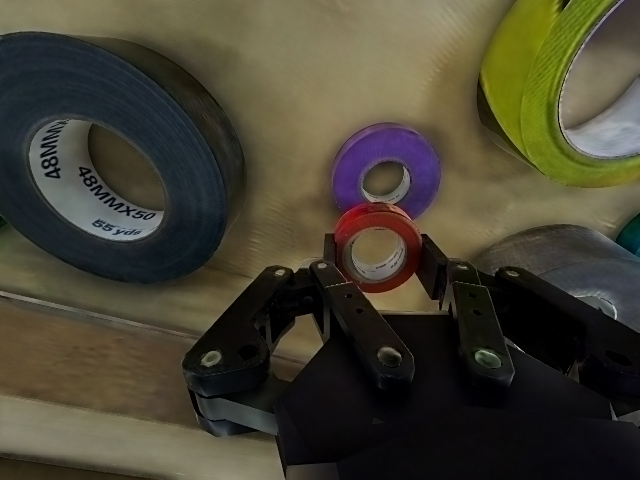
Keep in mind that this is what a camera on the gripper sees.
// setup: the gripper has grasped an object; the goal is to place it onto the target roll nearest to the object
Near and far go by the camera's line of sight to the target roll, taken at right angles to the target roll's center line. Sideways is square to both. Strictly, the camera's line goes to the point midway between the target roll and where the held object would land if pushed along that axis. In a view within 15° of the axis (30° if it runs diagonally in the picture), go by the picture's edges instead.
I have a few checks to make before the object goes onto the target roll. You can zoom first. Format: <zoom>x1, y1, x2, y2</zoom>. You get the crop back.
<zoom>220, 50, 500, 330</zoom>
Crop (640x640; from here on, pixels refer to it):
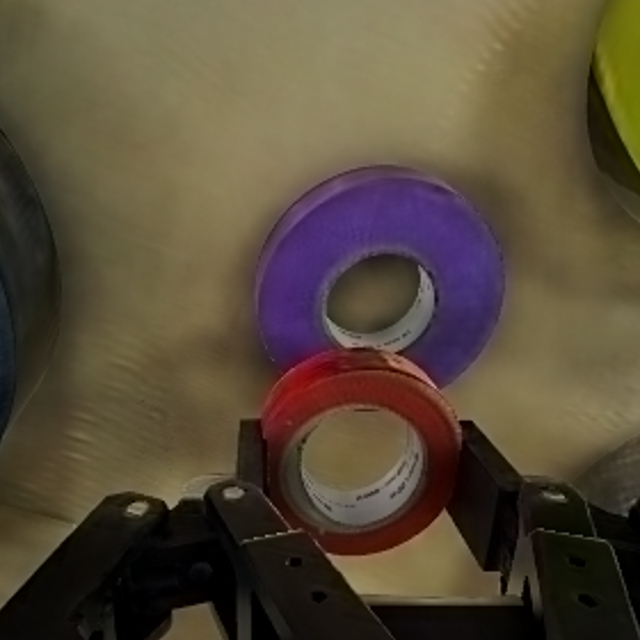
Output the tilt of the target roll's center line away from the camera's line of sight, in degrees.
25 degrees
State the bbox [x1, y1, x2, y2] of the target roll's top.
[258, 179, 504, 412]
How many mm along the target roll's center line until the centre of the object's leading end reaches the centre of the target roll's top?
38.7 mm
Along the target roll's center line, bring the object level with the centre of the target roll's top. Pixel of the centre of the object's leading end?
x=334, y=371
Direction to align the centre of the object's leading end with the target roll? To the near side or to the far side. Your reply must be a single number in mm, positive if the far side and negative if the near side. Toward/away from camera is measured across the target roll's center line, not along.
-15.6
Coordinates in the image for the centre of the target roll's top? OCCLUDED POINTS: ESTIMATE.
x=380, y=308
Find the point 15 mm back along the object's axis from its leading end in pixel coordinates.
x=359, y=466
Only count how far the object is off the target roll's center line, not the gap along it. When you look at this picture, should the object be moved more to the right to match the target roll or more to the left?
right
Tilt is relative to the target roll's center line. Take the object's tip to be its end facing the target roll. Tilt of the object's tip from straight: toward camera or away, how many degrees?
Away, 7°
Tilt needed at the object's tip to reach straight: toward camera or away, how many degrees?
Toward, 7°
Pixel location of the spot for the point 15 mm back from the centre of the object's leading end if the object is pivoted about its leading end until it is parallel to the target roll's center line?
x=357, y=472
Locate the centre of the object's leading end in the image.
x=349, y=439
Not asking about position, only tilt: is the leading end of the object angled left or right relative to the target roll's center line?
left
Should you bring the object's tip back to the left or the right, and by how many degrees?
The right, 3°
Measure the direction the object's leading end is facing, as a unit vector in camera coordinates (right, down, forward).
[0.02, -0.43, 0.90]
